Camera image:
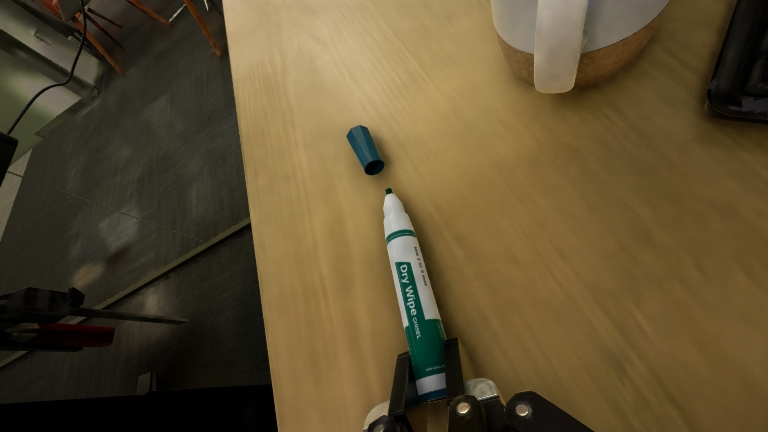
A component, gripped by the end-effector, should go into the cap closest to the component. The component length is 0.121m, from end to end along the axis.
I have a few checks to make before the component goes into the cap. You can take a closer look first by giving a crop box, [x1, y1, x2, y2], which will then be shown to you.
[330, 130, 430, 230]
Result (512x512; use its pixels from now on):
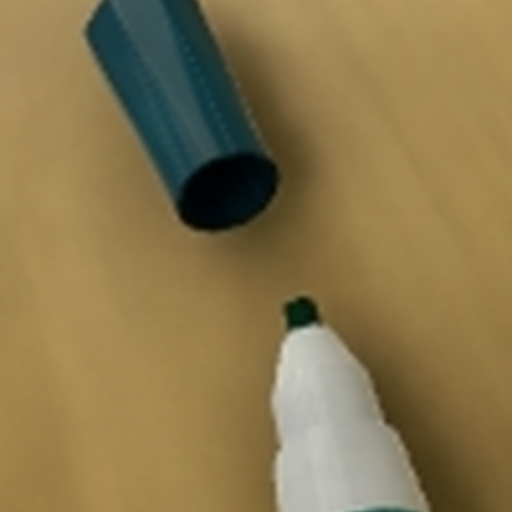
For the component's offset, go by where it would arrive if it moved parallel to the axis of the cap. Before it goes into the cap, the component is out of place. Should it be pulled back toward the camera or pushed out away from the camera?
Pulled back
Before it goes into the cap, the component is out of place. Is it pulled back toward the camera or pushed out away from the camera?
Pushed out
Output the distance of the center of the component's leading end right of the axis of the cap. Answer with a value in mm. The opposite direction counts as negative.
2.0
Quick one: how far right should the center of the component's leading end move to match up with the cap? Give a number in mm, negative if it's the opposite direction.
-2.0
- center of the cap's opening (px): (228, 192)
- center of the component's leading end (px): (299, 298)
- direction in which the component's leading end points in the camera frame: [-0.19, -0.81, 0.55]
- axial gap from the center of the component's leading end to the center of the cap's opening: 18.2 mm
